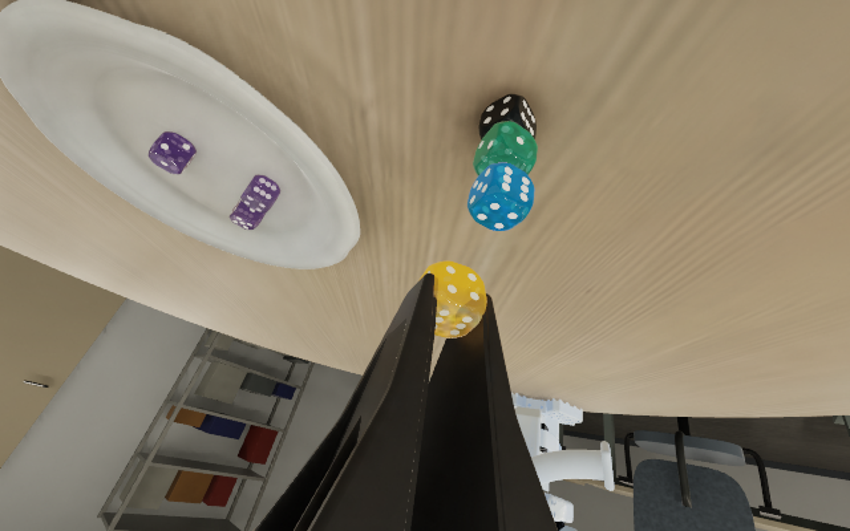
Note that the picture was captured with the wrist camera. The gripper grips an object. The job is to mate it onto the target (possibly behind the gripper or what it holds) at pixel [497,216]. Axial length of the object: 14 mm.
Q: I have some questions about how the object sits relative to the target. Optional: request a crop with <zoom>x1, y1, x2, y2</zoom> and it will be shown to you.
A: <zoom>330, 130, 560, 360</zoom>
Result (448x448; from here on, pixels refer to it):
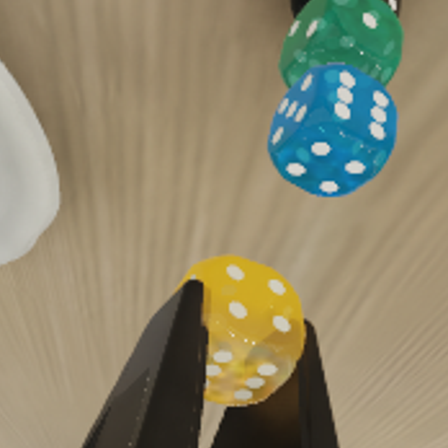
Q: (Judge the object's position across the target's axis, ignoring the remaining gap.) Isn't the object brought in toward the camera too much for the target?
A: No
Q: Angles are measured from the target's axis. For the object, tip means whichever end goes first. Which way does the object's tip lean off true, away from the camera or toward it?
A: Away
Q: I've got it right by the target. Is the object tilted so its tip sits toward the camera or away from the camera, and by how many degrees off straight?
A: Tip away from the camera, 14.6°
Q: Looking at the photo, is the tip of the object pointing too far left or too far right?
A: It's pointing too far left.
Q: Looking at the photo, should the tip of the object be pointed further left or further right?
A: It should be pointed further right.
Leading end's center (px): (228, 289)
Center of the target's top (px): (325, 168)
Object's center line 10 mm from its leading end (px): (231, 349)
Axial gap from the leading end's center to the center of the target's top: 19.8 mm
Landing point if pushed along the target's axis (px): (254, 175)
